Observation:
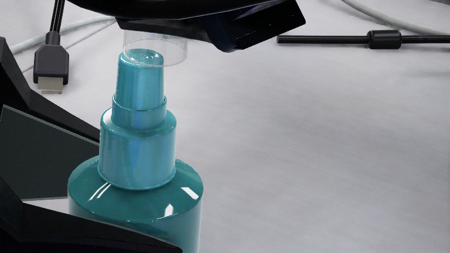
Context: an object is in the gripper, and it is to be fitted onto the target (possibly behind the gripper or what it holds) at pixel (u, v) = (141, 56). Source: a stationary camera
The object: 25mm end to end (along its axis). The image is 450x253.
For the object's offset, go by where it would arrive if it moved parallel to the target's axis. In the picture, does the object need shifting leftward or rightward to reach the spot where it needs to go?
It needs shifting leftward.
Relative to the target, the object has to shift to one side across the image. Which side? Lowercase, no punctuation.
left
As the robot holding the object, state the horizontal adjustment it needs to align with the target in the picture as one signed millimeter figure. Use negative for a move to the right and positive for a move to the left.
+4 mm
